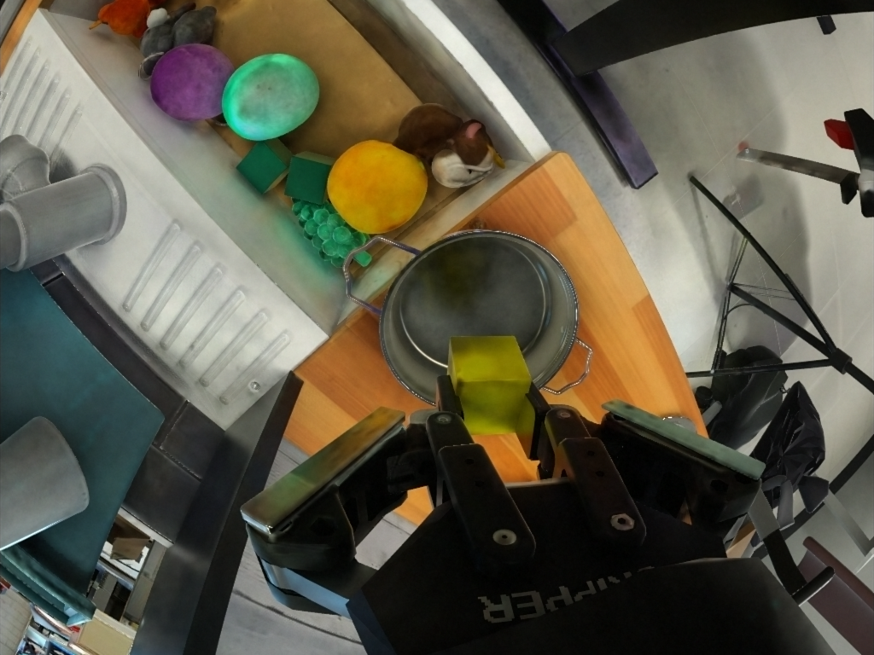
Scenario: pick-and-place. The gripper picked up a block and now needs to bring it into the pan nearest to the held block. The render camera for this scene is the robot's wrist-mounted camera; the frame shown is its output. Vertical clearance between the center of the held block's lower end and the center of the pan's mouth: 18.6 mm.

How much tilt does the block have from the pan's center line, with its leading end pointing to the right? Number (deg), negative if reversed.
+2

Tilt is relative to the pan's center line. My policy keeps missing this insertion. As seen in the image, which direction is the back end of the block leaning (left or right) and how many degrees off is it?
Left, 2 degrees

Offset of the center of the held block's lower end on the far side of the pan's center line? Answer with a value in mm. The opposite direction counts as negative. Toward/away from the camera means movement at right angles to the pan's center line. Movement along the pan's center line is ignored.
+4.0

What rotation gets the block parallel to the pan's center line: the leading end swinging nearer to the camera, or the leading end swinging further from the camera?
Further

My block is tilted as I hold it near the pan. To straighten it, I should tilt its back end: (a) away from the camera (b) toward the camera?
b

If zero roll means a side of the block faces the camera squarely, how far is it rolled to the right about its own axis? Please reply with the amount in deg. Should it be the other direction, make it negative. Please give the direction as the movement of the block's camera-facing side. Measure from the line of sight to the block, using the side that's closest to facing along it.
+17
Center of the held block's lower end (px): (479, 363)
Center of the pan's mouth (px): (483, 332)
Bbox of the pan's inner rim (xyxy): [383, 235, 575, 410]
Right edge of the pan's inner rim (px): (574, 299)
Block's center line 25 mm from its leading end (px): (488, 403)
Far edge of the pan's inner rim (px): (507, 404)
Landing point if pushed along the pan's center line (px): (472, 343)
